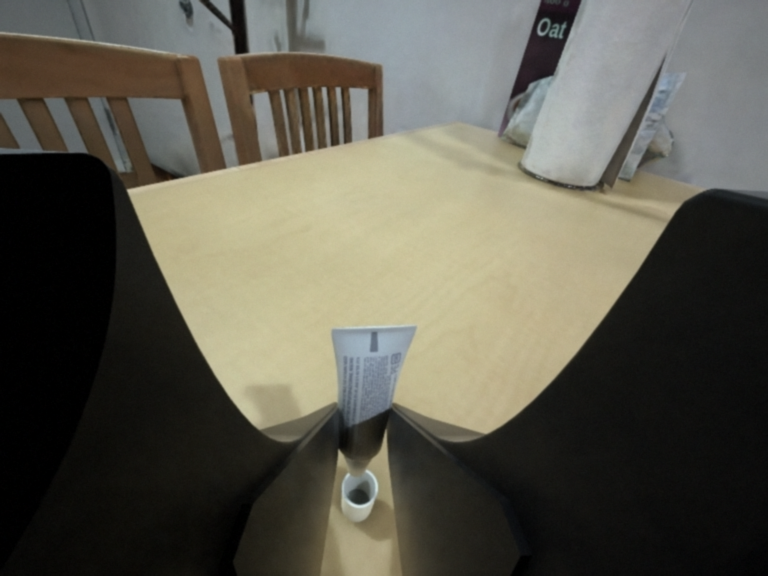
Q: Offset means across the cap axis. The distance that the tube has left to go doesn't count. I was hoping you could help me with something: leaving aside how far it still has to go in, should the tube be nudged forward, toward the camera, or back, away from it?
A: back
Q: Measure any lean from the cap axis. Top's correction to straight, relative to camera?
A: 10° toward the camera.
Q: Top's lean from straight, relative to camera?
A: 10° away from the camera.
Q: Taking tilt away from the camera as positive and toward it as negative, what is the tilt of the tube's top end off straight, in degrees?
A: +10°
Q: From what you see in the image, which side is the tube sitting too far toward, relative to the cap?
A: The left
